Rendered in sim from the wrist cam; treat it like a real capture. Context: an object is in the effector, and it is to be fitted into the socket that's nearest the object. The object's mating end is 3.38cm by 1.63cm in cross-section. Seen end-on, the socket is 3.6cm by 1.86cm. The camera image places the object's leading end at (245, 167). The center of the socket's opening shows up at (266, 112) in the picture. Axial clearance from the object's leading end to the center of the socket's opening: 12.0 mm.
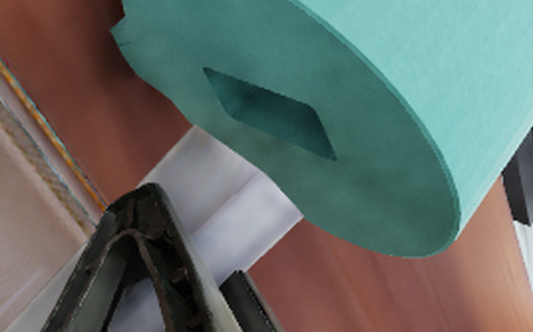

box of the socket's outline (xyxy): [200, 64, 340, 164]
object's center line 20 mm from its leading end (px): (186, 233)
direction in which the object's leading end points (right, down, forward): [0.69, -0.70, 0.18]
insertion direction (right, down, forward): [0.67, -0.63, 0.40]
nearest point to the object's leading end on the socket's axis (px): (234, 148)
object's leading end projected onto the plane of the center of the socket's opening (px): (277, 130)

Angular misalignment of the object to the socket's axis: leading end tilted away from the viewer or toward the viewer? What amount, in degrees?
13° toward

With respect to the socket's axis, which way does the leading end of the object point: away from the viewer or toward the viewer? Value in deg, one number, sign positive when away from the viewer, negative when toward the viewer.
-13

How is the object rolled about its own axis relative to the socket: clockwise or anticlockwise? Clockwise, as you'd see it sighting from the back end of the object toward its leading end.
anticlockwise

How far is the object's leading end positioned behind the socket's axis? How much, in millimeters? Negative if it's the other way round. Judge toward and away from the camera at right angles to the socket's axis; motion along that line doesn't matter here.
4.2

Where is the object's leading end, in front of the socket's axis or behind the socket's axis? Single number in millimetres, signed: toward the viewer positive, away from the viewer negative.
-4.2

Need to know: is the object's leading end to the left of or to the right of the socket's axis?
right
